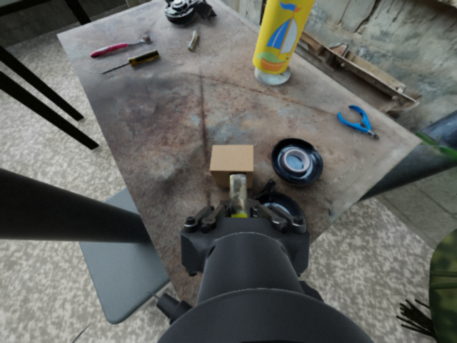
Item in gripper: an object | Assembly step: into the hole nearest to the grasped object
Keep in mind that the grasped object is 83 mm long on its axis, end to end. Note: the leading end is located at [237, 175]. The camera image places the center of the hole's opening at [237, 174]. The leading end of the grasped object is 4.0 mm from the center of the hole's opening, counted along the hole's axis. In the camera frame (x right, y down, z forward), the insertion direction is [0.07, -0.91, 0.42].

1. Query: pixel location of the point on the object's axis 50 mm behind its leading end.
[238, 207]
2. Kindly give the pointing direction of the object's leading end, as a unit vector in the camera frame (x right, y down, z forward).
[0.00, -0.85, 0.52]
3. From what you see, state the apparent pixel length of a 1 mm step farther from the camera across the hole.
0.3
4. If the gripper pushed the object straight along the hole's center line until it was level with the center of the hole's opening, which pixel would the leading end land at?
[237, 173]
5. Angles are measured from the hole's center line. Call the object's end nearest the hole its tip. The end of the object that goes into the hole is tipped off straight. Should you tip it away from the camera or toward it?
toward
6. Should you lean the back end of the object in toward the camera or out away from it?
away
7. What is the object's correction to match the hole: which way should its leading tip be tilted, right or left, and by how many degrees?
Right, 4 degrees
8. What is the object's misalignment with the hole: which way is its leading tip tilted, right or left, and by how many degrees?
Left, 4 degrees
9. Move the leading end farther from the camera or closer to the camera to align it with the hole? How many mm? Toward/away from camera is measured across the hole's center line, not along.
Hard to tell from this view: probably between 2.0 mm closer and 14.0 mm farther. I'd look again from closer, or from another side.
